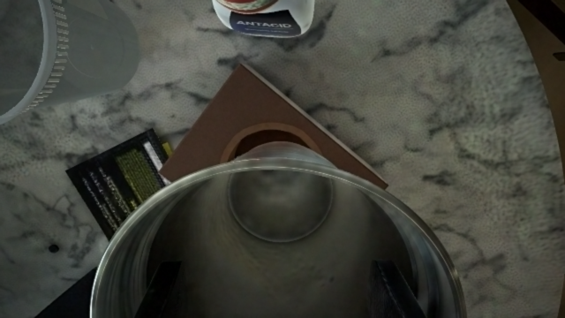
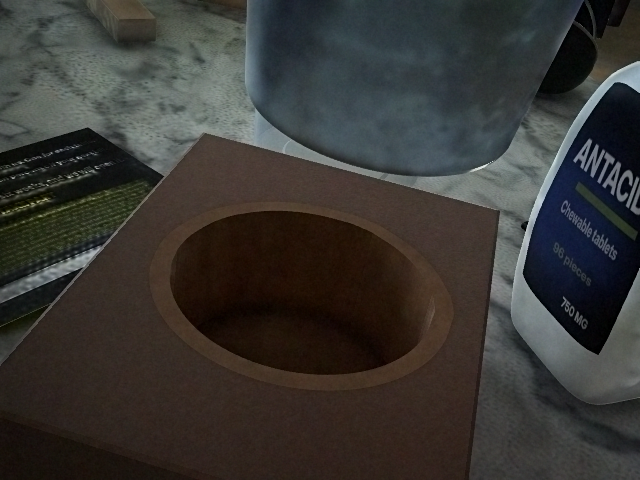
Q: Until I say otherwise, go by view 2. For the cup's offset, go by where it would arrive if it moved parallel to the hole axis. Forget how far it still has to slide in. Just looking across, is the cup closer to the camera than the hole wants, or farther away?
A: closer
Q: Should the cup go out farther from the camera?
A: Yes
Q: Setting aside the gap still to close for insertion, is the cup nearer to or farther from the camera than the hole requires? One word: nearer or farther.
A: nearer
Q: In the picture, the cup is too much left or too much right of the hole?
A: Too much right
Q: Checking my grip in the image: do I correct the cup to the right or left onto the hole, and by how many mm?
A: Left, 10.0 mm
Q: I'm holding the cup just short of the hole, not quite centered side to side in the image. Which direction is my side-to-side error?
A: Rightward.
